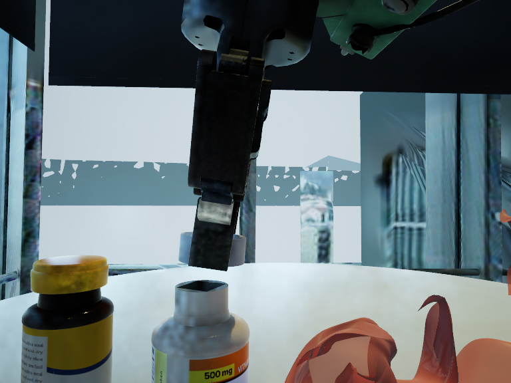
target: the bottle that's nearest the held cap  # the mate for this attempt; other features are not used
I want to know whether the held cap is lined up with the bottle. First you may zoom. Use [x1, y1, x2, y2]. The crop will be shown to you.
[140, 220, 270, 350]
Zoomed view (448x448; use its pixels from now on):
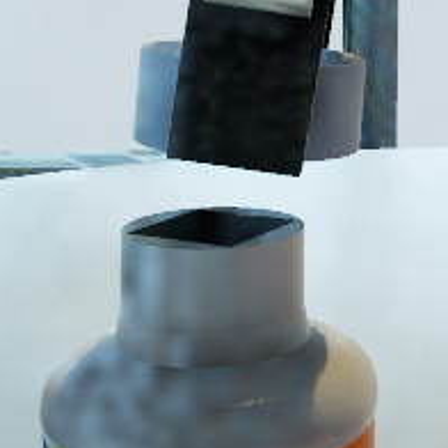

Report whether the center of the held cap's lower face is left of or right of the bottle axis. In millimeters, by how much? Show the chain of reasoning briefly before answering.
Leading end at [247, 140], bottle at [213, 226]
Gap along the axis ≈ 13.6 mm
Pushed straight on, it lands at [246, 219]
Its miss has a component of 33.3 px right
Scale that way ≈ 5.85 px/mm
Offset = 33.3 / 5.85 = 5.7 mm
Answer: 5.7 mm right

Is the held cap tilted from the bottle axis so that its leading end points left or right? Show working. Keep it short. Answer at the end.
Leading end at [247, 140]
10 mm back along its center line: [251, 83]
If it were straight, that would be at [247, 83]
The difference has a component of 4.0 px right
At about 5.74 px/mm, that's 4.0 / 5.74 = 0.7 mm
Its top leans asin(0.7 / 10) = 4° that way, so its leading end points left
Answer: Left

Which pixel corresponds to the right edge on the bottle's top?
[305, 223]

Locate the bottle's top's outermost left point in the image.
[119, 229]

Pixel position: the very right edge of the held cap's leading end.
[358, 146]

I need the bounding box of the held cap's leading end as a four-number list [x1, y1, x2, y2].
[132, 122, 358, 162]

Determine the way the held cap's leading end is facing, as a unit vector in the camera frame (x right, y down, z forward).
[-0.07, 1.00, -0.04]

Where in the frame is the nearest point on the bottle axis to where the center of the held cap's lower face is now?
[214, 145]

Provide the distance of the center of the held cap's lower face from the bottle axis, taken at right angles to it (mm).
7.3
